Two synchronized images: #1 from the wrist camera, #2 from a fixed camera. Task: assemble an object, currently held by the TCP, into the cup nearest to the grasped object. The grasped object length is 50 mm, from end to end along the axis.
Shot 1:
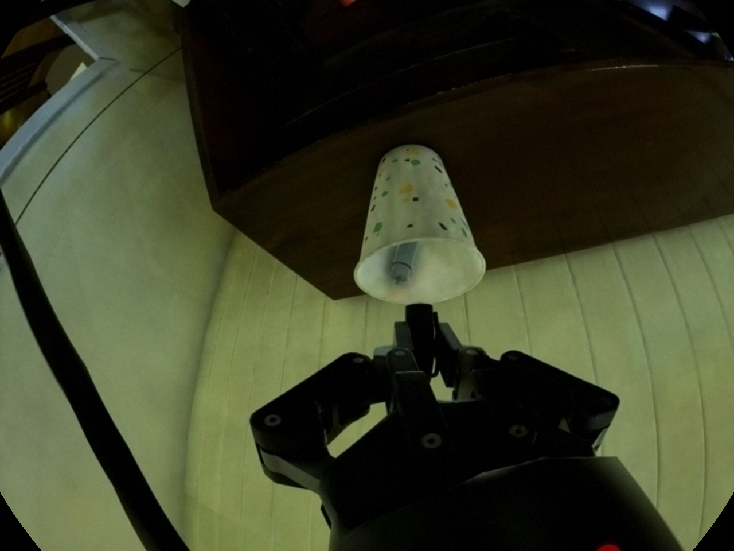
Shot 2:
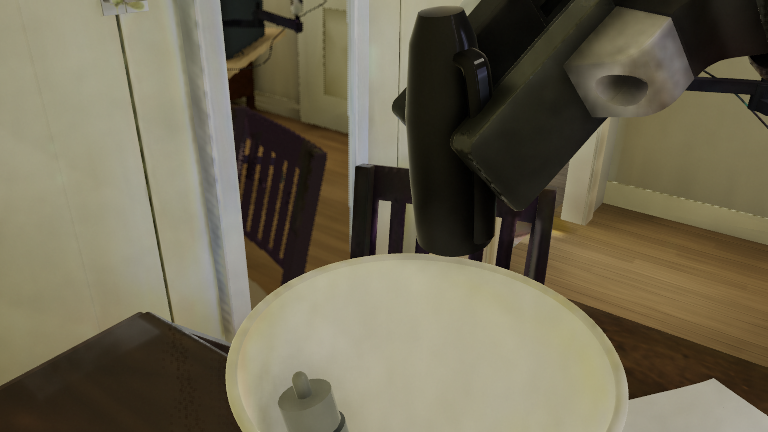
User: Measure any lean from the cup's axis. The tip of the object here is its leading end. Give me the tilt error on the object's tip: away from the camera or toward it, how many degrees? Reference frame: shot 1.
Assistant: Toward the camera, 8.2°
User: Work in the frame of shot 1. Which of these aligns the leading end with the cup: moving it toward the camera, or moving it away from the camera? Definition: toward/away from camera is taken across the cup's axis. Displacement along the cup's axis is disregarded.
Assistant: away
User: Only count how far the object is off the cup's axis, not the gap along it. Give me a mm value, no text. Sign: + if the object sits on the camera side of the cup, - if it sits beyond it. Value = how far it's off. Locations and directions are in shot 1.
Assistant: 9.4
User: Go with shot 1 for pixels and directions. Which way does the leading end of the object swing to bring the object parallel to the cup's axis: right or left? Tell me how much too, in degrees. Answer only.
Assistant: 0.0 degrees
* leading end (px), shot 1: (418, 307)
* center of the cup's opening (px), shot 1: (419, 277)
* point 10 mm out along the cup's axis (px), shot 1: (420, 290)
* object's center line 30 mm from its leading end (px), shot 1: (420, 356)
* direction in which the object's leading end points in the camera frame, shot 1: [0.02, -0.93, 0.37]
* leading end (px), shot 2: (454, 235)
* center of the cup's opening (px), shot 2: (422, 346)
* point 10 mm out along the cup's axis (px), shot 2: (423, 311)
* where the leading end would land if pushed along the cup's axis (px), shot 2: (448, 329)
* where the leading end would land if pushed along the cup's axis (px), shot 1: (417, 270)
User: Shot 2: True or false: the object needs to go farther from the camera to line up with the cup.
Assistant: False
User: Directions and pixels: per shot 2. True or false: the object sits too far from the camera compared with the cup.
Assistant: True
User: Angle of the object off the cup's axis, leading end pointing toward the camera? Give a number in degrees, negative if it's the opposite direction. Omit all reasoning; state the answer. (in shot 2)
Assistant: -5.6
